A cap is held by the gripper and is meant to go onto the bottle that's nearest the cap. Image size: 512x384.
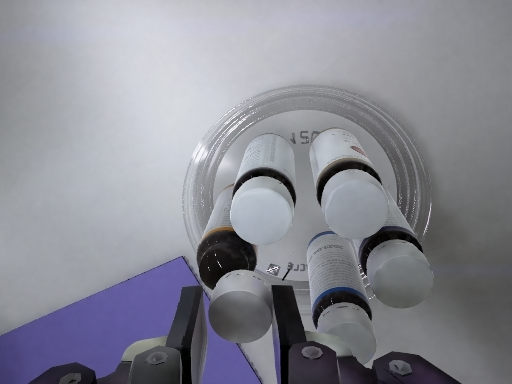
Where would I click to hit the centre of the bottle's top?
[223, 271]

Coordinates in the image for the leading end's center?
[243, 294]

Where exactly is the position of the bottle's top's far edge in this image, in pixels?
[219, 292]

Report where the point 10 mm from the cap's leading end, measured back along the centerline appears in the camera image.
[240, 311]

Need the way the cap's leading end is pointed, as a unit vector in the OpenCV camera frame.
[0.05, -0.36, 0.93]

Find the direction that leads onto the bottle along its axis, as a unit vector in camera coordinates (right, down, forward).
[0.06, -0.34, 0.94]

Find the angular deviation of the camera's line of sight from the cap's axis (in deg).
34

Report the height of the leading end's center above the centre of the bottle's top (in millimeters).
9

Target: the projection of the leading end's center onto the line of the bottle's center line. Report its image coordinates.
[219, 284]

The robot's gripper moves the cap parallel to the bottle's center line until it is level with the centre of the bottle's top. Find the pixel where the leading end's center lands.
[245, 281]

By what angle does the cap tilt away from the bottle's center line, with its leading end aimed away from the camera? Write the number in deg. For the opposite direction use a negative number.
-1

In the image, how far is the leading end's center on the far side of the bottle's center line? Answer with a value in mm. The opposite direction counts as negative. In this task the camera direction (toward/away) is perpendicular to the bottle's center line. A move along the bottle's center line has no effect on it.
+2

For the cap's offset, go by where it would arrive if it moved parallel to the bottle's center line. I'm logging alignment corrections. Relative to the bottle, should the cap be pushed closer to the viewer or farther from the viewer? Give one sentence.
It should be pushed closer to the viewer.

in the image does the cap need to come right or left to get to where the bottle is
left

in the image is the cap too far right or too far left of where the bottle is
too far right
